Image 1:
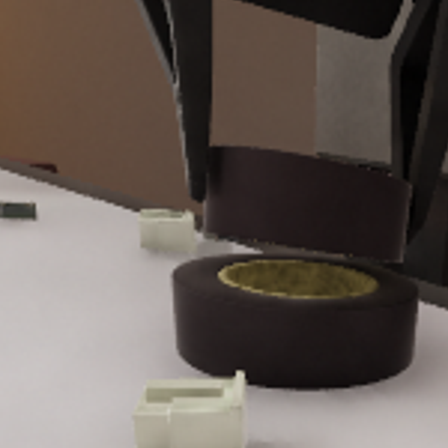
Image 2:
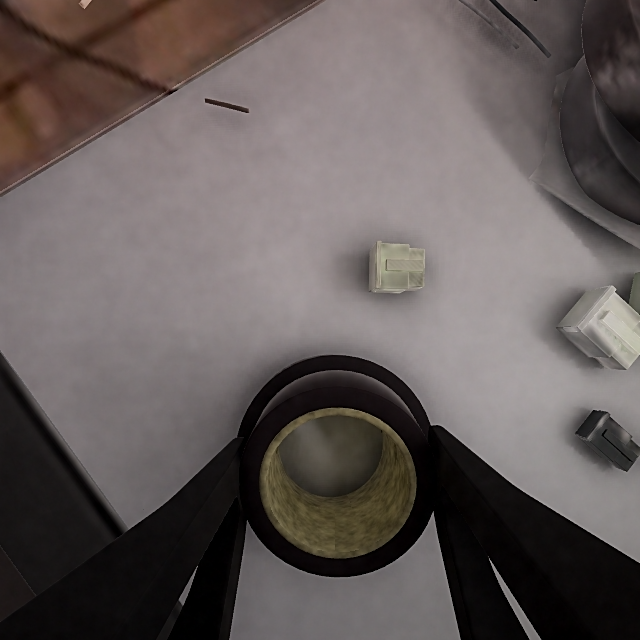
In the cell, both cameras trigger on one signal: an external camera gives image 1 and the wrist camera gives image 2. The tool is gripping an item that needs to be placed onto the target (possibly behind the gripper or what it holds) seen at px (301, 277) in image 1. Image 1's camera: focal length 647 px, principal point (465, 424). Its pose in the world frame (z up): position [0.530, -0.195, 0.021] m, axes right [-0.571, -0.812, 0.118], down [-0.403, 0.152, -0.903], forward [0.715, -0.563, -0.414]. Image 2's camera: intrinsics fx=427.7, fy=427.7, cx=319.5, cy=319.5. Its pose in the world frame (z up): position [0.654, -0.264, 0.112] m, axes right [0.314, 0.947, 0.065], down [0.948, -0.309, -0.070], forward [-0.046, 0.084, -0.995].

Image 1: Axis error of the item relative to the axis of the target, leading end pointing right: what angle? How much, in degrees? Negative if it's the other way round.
-4

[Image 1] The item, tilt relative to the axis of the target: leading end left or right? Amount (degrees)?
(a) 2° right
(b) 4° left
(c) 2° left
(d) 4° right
b

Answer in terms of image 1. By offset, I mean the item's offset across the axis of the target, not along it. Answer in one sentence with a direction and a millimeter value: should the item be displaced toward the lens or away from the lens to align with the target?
It should be displaced 3.1 mm away from the lens.

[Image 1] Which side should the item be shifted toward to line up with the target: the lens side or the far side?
the far side

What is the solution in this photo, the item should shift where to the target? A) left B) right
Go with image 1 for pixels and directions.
A

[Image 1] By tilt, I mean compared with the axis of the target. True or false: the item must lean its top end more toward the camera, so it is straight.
True

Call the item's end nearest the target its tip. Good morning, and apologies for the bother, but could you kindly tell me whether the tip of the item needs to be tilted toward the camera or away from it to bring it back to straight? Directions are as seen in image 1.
Away
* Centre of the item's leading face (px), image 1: (306, 248)
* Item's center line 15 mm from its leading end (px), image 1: (312, 185)
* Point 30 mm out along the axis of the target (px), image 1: (302, 151)
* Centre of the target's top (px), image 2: (336, 457)
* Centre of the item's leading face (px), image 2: (336, 452)
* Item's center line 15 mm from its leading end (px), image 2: (337, 477)
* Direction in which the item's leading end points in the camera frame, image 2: [0.03, -0.10, 0.99]
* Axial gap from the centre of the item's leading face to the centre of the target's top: 7.8 mm
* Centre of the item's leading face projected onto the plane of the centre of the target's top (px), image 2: (333, 446)
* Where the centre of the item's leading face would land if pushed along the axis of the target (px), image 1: (305, 280)
